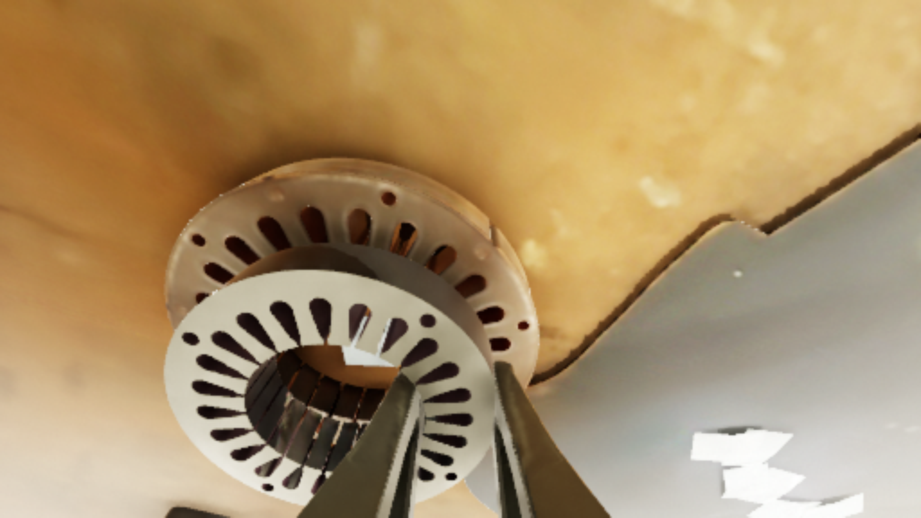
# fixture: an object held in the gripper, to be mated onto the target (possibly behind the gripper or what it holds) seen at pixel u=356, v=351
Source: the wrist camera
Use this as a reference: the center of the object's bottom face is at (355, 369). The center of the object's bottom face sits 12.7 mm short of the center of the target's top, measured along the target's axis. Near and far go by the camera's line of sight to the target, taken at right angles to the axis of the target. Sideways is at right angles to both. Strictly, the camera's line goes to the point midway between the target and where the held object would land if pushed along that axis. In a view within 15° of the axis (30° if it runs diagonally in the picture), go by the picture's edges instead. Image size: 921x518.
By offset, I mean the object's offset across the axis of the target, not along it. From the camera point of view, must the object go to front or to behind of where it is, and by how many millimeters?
To behind, 6.2 mm
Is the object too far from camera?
No
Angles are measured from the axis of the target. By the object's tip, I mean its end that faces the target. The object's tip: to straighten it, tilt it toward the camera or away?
Toward, by 5°.
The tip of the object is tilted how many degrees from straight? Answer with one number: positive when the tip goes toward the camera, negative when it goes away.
-5°
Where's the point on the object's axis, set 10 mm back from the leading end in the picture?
(345, 394)
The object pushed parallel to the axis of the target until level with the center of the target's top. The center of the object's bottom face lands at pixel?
(366, 341)
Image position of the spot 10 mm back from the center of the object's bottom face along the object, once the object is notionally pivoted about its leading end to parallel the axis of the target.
(344, 396)
